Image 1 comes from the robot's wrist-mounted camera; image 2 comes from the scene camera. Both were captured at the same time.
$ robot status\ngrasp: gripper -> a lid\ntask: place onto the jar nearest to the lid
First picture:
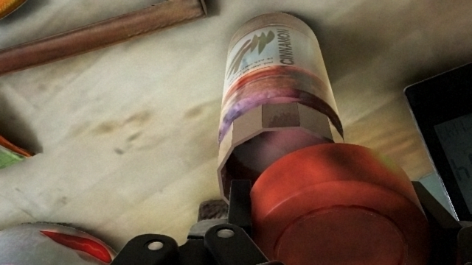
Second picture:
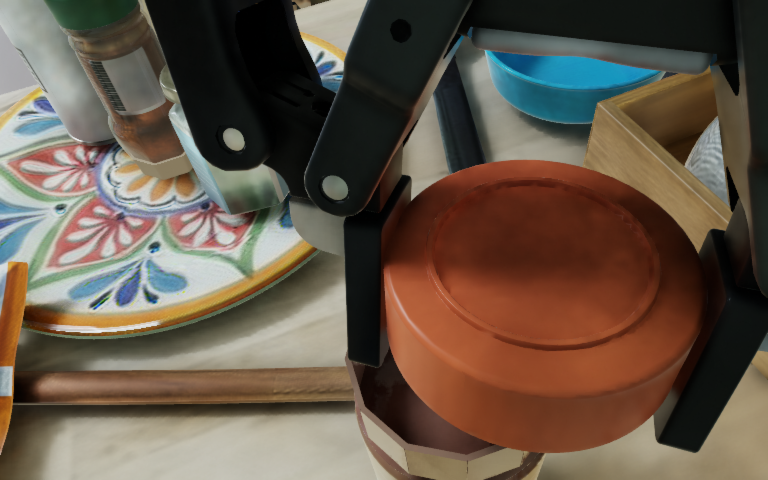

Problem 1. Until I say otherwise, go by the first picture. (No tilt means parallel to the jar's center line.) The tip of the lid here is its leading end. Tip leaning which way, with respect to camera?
Away from the camera.

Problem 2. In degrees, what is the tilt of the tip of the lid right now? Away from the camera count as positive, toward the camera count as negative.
+4°

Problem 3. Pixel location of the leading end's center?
(329, 212)

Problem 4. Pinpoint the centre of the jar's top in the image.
(283, 181)

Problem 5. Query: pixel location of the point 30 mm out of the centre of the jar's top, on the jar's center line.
(287, 240)

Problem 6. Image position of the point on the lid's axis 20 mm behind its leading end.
(339, 255)

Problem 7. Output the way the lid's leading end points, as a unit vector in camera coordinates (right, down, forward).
[0.03, -0.50, 0.86]

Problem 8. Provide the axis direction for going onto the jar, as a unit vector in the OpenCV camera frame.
[0.04, -0.56, 0.83]

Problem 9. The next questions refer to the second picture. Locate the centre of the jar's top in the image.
(453, 350)

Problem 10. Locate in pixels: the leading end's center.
(526, 317)

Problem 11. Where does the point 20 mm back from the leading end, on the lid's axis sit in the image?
(538, 252)

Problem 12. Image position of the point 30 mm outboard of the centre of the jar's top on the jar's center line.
(452, 276)

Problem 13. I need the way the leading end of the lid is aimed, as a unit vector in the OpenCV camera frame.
[0.07, 0.68, 0.73]

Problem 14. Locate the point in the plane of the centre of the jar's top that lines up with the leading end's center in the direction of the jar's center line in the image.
(518, 358)

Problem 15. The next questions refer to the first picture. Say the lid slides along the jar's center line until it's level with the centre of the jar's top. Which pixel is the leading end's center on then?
(323, 178)

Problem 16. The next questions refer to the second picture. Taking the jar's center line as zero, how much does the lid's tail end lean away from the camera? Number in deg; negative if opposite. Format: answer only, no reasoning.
4
